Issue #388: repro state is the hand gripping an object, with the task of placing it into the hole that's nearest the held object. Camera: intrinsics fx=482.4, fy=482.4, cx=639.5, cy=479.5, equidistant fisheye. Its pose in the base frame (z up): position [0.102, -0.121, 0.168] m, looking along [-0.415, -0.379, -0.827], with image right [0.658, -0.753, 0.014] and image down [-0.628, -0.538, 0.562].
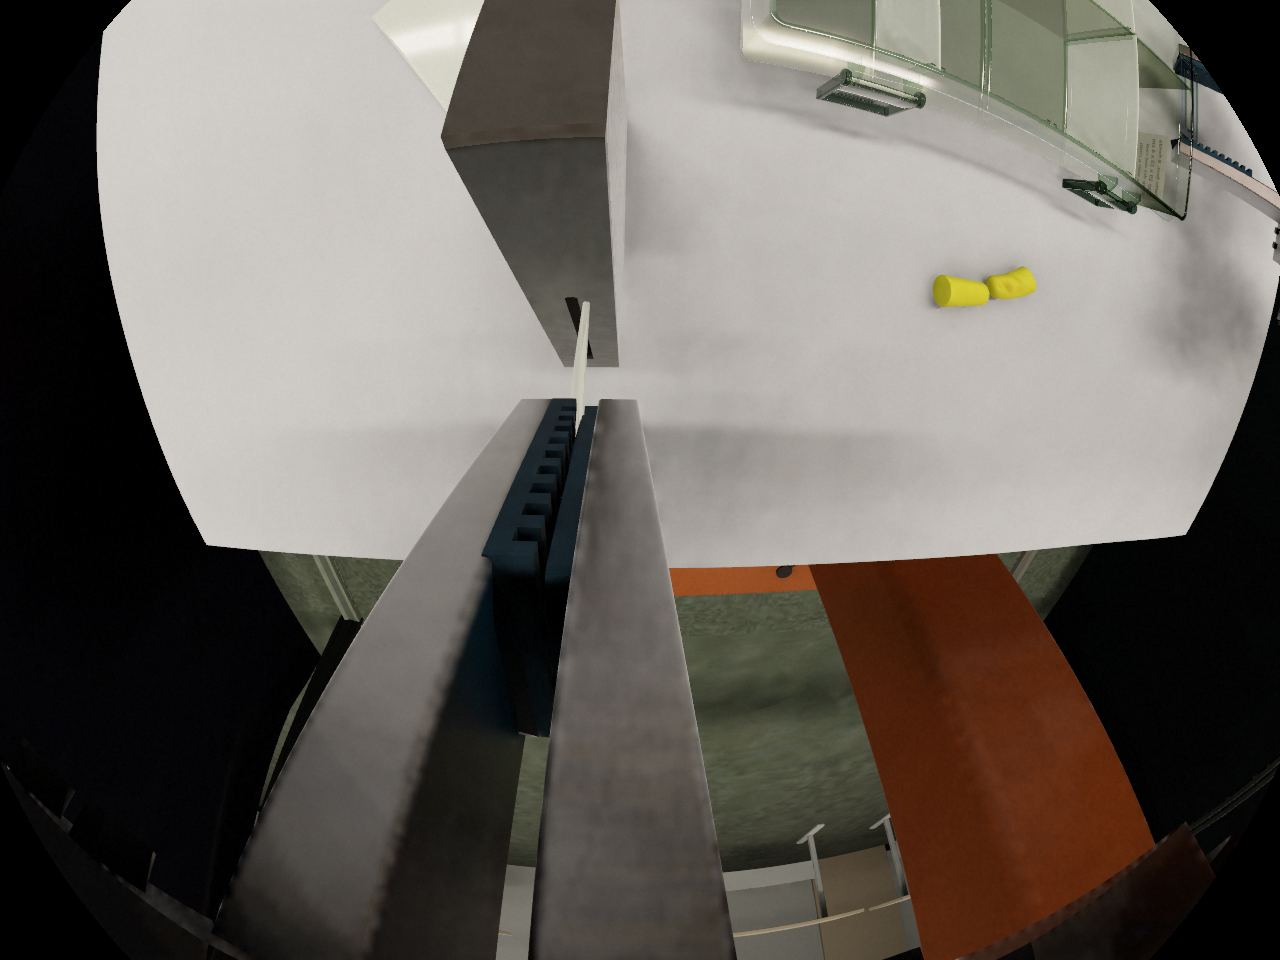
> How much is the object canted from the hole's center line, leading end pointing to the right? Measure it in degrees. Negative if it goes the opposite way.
1
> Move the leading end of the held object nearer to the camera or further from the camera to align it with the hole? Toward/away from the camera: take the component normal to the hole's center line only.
further
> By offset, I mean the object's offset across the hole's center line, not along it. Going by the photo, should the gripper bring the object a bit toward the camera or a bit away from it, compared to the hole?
A bit away from the camera, 4.4 mm.
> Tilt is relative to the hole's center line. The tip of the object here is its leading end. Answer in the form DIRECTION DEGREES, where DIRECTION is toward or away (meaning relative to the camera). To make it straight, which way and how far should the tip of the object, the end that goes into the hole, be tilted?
toward 9
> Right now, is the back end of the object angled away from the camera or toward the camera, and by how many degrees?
Toward the camera, 9 degrees
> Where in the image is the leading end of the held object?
(578, 352)
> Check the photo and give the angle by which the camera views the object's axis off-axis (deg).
66 degrees
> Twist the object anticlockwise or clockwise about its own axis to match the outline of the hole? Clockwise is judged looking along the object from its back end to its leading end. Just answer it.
anticlockwise
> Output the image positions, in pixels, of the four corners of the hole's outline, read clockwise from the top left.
(564, 297), (576, 297), (593, 359), (585, 359)
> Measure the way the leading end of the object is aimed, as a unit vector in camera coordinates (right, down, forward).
[0.01, -0.99, 0.15]
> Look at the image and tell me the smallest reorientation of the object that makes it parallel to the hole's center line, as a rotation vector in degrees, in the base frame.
[6, -7, 0]
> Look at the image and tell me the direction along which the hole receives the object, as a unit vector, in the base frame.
[0.64, 0.53, -0.56]
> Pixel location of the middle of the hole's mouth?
(581, 334)
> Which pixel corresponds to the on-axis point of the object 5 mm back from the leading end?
(576, 377)
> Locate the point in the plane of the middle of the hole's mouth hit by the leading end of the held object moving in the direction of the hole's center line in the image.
(579, 327)
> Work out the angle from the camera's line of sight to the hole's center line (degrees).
73 degrees
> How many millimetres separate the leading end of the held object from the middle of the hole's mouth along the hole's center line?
5.1 mm
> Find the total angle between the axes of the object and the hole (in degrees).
9 degrees
